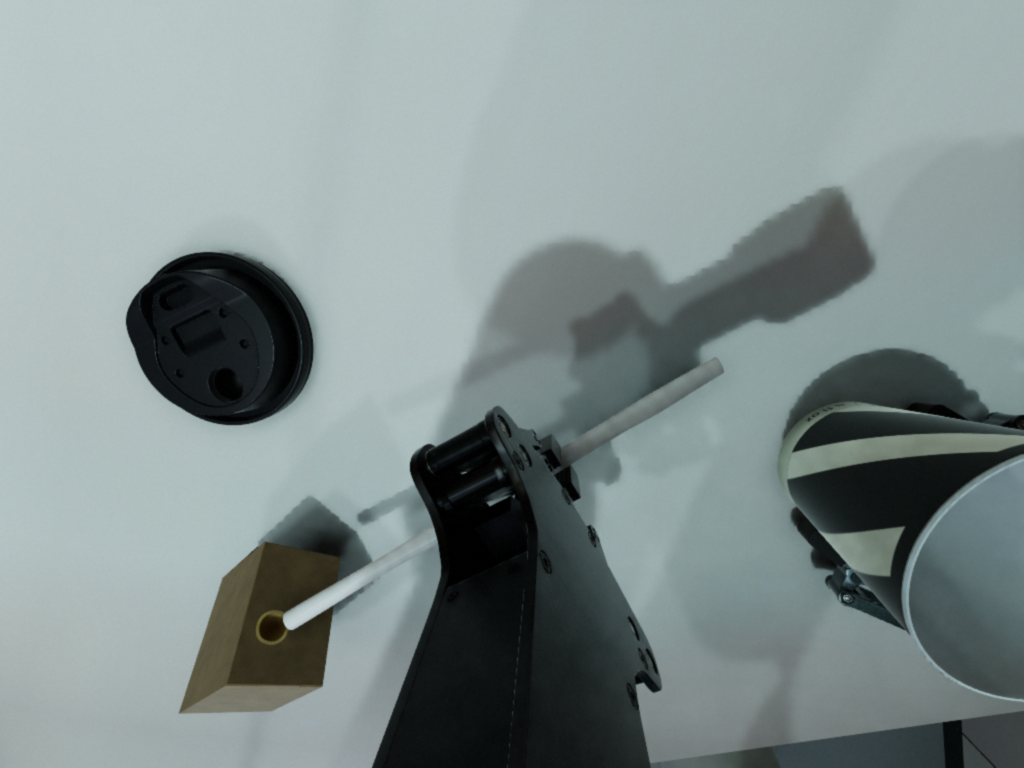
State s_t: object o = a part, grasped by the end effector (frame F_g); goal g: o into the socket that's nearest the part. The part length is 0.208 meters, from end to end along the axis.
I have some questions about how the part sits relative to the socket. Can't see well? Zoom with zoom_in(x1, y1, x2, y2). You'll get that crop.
zoom_in(250, 570, 360, 680)
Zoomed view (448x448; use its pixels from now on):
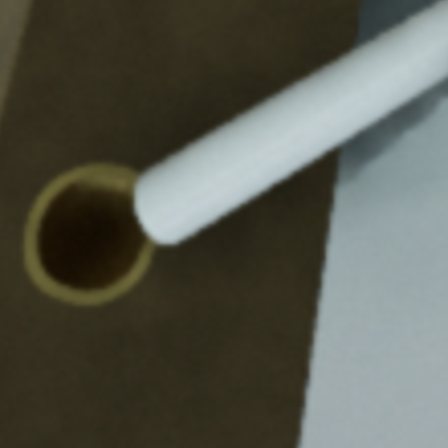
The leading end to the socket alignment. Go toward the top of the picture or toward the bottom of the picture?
Up
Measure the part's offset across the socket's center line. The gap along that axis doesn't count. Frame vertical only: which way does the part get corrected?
Toward the top
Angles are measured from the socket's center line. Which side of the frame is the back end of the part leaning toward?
Right
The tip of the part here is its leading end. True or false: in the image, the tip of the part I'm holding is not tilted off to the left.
False
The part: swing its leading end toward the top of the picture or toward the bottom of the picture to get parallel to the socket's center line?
Up
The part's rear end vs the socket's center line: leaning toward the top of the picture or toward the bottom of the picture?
Up
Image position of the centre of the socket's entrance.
(95, 231)
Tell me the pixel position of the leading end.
(162, 206)
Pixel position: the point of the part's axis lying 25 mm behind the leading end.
(368, 83)
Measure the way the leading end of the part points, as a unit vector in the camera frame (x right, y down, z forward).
[-0.86, 0.52, 0.02]
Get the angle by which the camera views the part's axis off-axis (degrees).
53°
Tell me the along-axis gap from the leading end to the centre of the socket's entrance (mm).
15 mm
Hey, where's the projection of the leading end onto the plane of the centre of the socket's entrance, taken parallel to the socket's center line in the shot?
(93, 251)
